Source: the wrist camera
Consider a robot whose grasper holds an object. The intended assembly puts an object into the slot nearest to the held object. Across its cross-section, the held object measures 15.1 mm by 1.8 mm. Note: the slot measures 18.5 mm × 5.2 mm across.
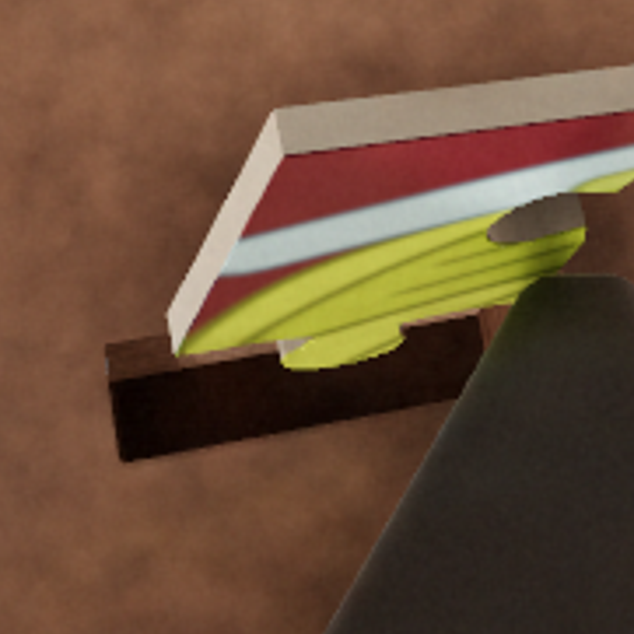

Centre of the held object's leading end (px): (328, 346)
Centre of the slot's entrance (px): (323, 364)
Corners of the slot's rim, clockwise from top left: (103, 344), (516, 269), (537, 383), (119, 464)
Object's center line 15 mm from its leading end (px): (418, 214)
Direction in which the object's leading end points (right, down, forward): [-0.34, 0.49, 0.80]
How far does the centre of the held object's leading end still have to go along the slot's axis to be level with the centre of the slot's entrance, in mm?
Can't tell exactly when looking along the axis: about 0 to 10 mm. A look from the side would settle it.
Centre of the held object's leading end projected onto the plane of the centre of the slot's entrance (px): (318, 366)
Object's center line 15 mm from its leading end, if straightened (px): (355, 296)
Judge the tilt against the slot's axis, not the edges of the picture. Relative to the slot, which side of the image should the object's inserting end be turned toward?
Right
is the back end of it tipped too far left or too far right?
right
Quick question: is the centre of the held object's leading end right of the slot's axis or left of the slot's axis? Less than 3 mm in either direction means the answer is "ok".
ok
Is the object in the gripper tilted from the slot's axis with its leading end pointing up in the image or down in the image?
Down
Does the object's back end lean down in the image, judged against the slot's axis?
No
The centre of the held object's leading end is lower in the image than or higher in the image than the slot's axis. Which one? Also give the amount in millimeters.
0 mm
